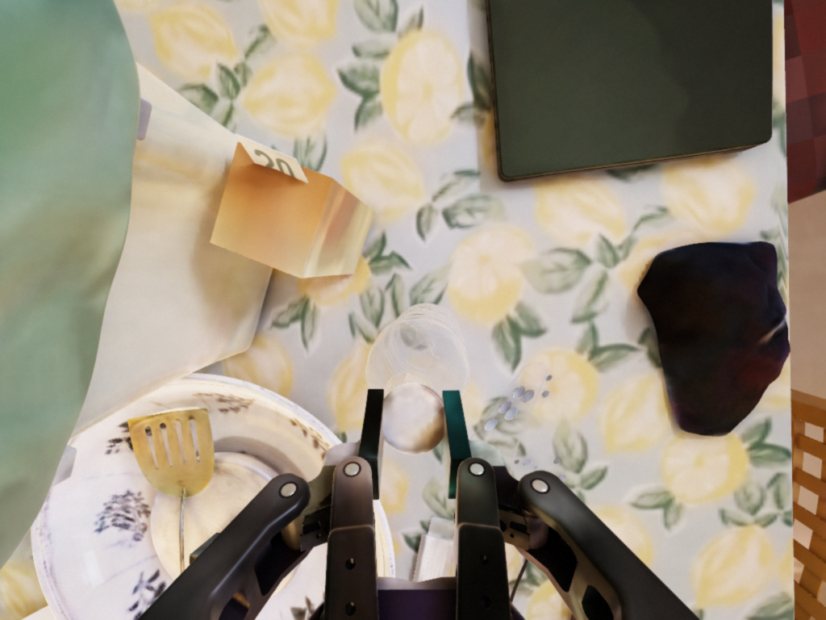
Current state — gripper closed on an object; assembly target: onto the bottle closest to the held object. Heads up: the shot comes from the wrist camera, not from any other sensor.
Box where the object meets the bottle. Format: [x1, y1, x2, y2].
[310, 360, 440, 490]
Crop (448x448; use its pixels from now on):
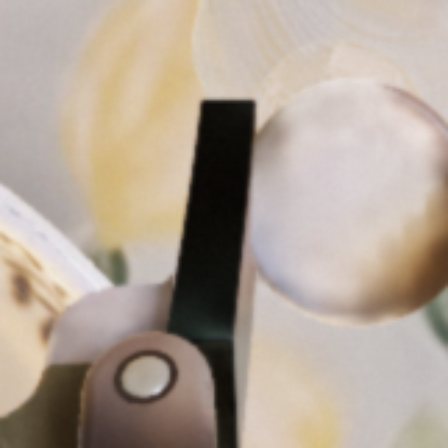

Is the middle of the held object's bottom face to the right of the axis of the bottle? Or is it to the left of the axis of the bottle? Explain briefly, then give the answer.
Leading end at [356, 189], bottle at [331, 151]
Gap along the axis ≈ 5.8 mm
Pushed straight on, it lands at [359, 172]
Its miss has a component of 32.5 px to the right
Scale that way ≈ 7.64 px/mm
Offset = 32.5 / 7.64 = 4.3 mm
Answer: Right

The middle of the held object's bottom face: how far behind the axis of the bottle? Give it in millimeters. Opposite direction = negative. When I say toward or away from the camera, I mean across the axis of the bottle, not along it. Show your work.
Leading end at [356, 189], bottle at [331, 151]
Gap along the axis ≈ 5.8 mm
Pushed straight on, it lands at [359, 172]
Its miss has a component of 13.6 px away from the viewer
Scale that way ≈ 7.31 px/mm
Offset = 13.6 / 7.31 = 1.9 mm
Answer: 1.9

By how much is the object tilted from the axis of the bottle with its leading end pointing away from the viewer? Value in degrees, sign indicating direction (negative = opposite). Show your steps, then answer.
Leading end at [356, 189]
10 mm back along its center line: [357, 200]
If it were straight, that would be at [348, 222]
The difference has a component of 22.1 px toward the viewer
At about 8.0 px/mm, that's 22.1 / 8.0 = 2.8 mm
Its rear end leans asin(2.8 / 10) = 16° that way, so its leading end points away from the viewer
Answer: 16

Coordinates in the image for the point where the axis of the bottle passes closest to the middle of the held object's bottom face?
[327, 167]
